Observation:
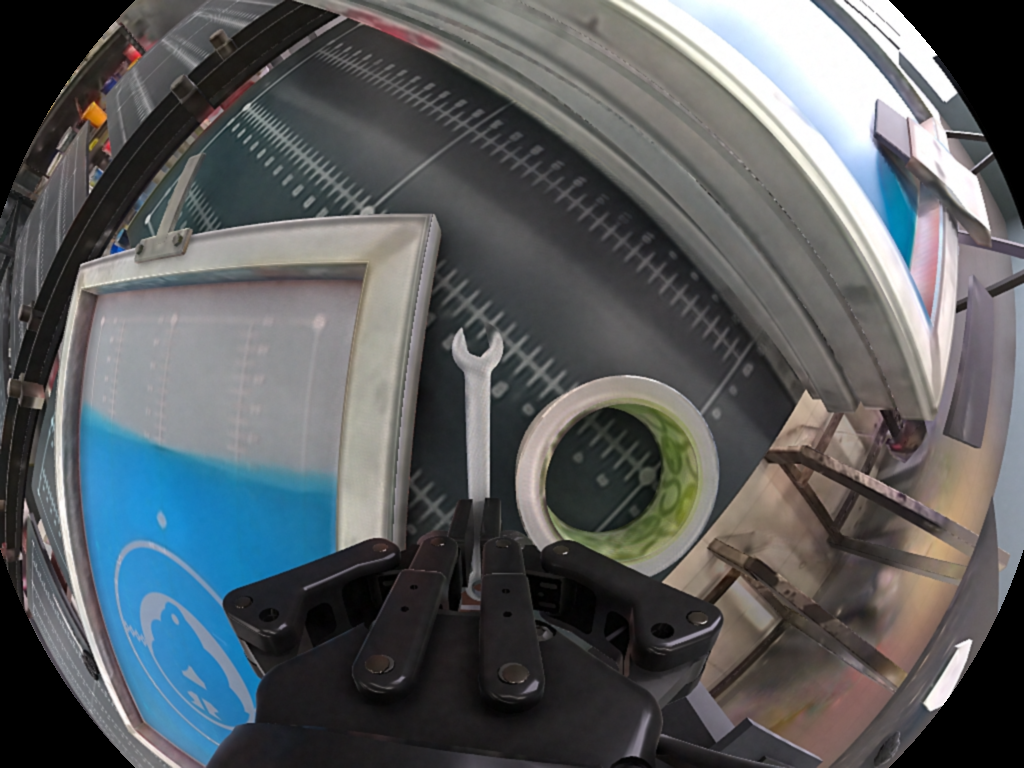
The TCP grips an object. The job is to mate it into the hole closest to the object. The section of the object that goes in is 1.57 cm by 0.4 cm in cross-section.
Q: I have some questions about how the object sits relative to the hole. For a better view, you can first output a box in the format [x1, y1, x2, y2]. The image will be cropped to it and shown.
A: [400, 520, 560, 680]
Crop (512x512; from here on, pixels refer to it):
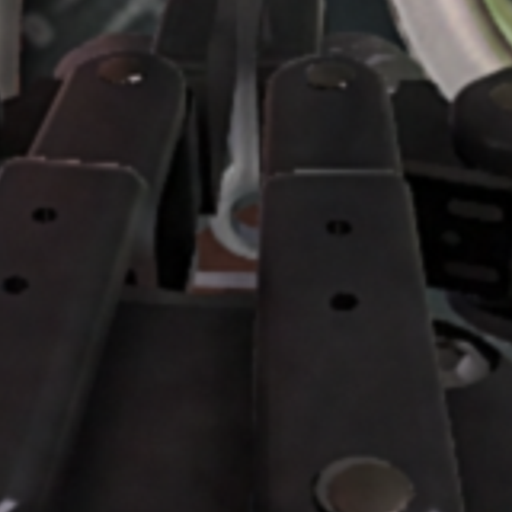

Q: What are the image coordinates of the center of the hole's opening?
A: [237, 280]

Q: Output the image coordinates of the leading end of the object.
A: [262, 251]

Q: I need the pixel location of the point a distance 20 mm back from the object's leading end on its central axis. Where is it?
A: [259, 146]

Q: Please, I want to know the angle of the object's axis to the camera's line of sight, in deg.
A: 53

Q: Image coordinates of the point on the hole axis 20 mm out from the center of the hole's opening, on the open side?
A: [232, 174]

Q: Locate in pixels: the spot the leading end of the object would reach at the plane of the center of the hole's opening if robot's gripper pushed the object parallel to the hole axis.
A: [265, 310]

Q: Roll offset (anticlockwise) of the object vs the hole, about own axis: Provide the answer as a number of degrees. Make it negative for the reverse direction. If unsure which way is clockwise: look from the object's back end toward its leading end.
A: 3

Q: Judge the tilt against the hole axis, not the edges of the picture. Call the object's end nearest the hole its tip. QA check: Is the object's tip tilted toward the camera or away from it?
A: The tip is tilted 10° away from the camera.

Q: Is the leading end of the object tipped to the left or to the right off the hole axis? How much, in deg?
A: 0°

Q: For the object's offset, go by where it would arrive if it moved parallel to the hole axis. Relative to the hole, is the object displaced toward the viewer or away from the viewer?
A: Toward the viewer

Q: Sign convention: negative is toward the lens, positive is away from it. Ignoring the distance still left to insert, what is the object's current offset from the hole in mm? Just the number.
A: -10.6
